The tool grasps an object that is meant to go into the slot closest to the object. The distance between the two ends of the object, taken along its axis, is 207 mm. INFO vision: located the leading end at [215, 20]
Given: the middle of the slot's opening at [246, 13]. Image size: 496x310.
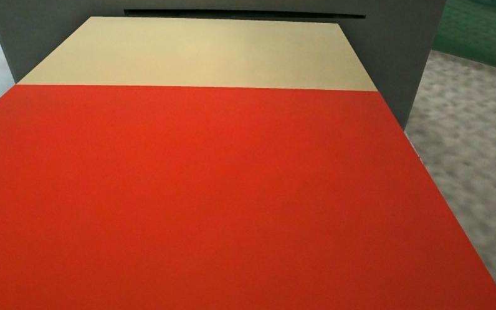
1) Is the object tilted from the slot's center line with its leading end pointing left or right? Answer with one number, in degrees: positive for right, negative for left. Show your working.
Leading end at [215, 20]
50 mm back along its center line: [190, 116]
If it were straight, that would be at [196, 134]
The difference has a component of 6.7 px left
At about 6.09 px/mm, that's 6.7 / 6.09 = 1.1 mm
Its tail end leans asin(1.1 / 50) = 1° that way, so its leading end points right
Answer: 1
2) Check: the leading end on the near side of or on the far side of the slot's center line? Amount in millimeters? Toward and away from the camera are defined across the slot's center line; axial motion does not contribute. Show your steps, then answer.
Leading end at [215, 20], slot at [246, 13]
Gap along the axis ≈ 4.7 mm
Pushed straight in, it lands at [216, 13]
Its miss has a component of 3.3 px to the far side
Scale that way ≈ 3.37 px/mm
Offset = 3.3 / 3.37 = 1.0 mm
Answer: Far side, 1.0 mm
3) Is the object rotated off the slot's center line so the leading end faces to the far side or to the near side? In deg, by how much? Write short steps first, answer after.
Leading end at [215, 20]
50 mm back along its center line: [190, 116]
If it were straight, that would be at [196, 134]
The difference has a component of 16.8 px to the near side
At about 4.77 px/mm, that's 16.8 / 4.77 = 3.5 mm
Its tail end leans asin(3.5 / 50) = 4° that way, so its leading end points to the far side
Answer: Far side, 4°
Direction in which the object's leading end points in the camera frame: [-0.01, -0.52, 0.86]
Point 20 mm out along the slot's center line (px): [246, 44]
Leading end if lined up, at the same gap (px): [246, 19]
